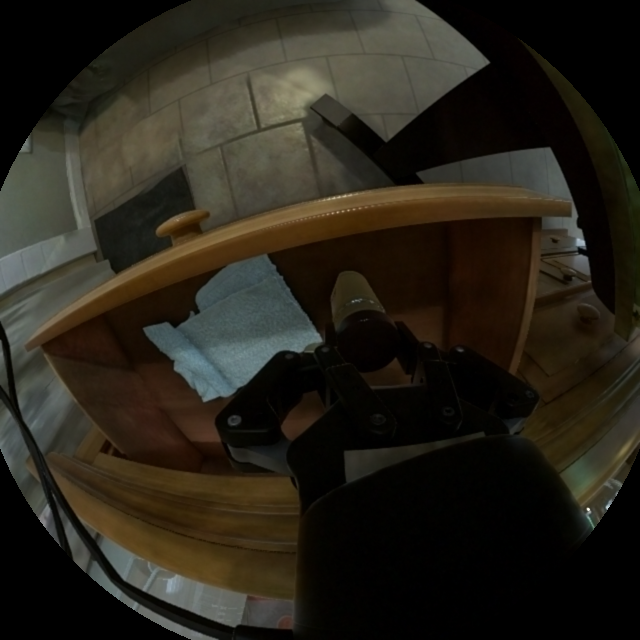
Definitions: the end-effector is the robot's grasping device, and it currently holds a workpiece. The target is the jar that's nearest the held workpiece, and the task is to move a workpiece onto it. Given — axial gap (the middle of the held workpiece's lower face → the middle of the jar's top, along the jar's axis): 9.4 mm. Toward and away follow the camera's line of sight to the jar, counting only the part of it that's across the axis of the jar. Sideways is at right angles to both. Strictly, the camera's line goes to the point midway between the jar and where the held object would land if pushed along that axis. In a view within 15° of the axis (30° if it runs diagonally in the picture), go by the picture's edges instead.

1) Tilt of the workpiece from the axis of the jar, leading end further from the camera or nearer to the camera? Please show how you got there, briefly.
Leading end at (365, 337)
10 mm back along its center line: (368, 346)
If it were straight, that would be at (368, 345)
The difference has a component of 0.7 px further from the camera
At about 1.25 px/mm, that's 0.7 / 1.25 = 0.6 mm
Its tail end leans asin(0.6 / 10) = 3° that way, so its leading end points nearer to the camera
So: Nearer
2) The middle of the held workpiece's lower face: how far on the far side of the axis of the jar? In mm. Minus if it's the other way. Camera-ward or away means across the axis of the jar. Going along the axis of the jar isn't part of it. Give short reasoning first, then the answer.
Leading end at (365, 337), jar at (363, 331)
Gap along the axis ≈ 9.4 mm
Pushed straight on, it lands at (363, 330)
Its miss has a component of 1.0 px nearer to the camera
Scale that way ≈ 1.18 px/mm
Offset = 1.0 / 1.18 = 0.8 mm
So: -0.8
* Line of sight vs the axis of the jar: 32°
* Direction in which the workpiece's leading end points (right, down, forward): [0.00, -0.51, 0.86]
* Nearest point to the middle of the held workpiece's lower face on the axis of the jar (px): (365, 338)
